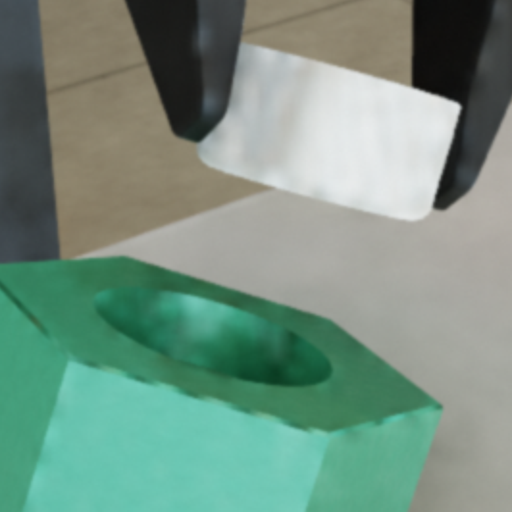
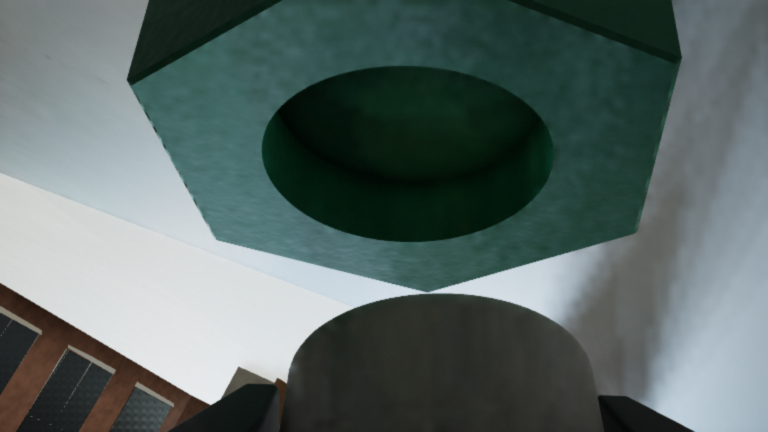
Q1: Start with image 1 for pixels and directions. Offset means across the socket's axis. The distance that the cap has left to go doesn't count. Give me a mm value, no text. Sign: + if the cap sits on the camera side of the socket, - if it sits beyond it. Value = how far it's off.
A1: 3.4

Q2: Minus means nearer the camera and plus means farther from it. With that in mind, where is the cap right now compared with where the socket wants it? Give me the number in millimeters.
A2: -3.4 mm

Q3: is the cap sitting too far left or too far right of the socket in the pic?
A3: too far right

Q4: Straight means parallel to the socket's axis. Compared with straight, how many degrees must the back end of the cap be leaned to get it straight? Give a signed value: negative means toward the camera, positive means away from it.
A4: -8.4°

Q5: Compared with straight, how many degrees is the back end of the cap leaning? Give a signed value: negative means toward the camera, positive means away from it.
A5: +8.4°

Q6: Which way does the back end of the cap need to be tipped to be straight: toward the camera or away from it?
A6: The back end needs to be tipped toward the camera.

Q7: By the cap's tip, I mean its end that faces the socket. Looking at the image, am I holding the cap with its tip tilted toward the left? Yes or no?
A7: No

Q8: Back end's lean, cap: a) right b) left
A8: b

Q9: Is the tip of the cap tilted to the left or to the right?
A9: The tip is tilted to the right.
